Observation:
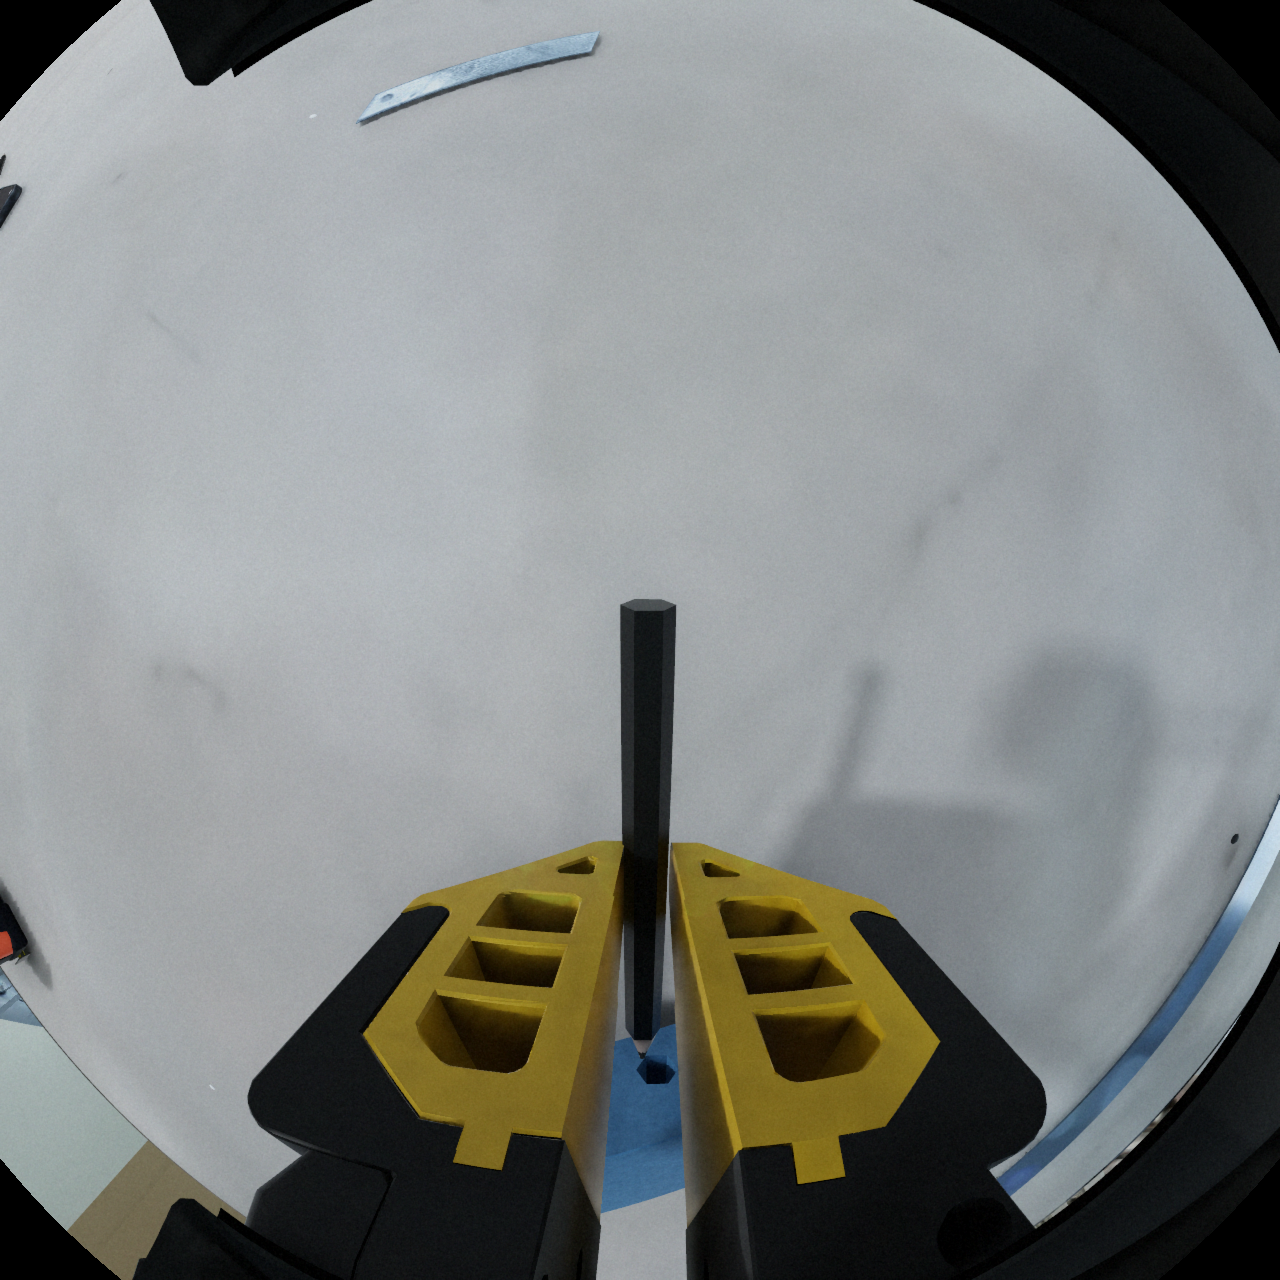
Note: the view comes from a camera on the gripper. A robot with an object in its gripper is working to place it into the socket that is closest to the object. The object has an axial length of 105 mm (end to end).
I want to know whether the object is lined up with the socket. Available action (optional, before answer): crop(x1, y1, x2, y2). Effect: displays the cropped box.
crop(530, 980, 700, 1150)
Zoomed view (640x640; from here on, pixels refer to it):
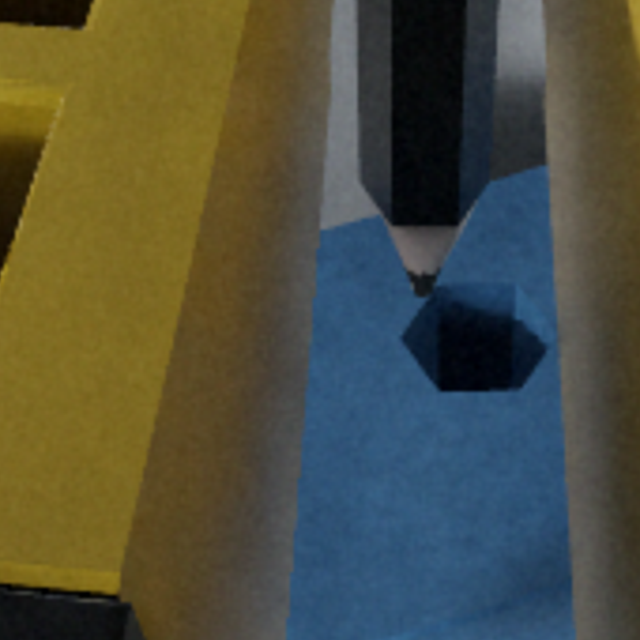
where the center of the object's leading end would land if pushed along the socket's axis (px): [423, 364]
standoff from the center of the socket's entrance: 1.02 cm
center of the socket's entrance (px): [478, 336]
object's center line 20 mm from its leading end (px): [425, 117]
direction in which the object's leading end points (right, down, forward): [-0.01, 0.95, 0.30]

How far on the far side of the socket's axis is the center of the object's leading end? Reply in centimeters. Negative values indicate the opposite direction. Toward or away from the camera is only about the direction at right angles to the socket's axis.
-0.23

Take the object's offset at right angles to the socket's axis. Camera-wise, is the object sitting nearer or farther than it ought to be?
nearer
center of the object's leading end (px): [422, 290]

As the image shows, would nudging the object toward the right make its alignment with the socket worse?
No
